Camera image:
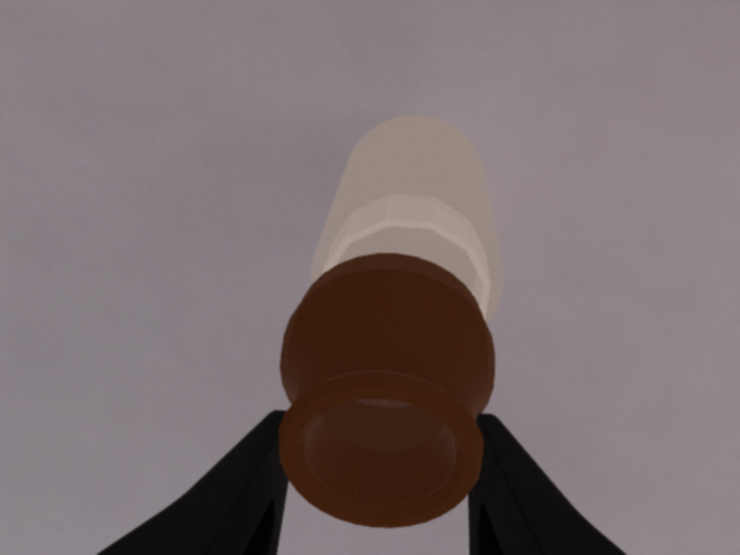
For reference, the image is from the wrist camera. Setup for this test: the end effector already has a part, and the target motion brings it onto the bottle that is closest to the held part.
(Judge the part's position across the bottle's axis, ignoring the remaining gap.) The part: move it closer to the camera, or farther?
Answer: Closer
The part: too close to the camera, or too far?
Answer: Too far
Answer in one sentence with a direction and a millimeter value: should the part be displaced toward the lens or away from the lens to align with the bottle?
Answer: It should be displaced 6.9 mm toward the lens.
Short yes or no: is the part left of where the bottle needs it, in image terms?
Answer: Yes
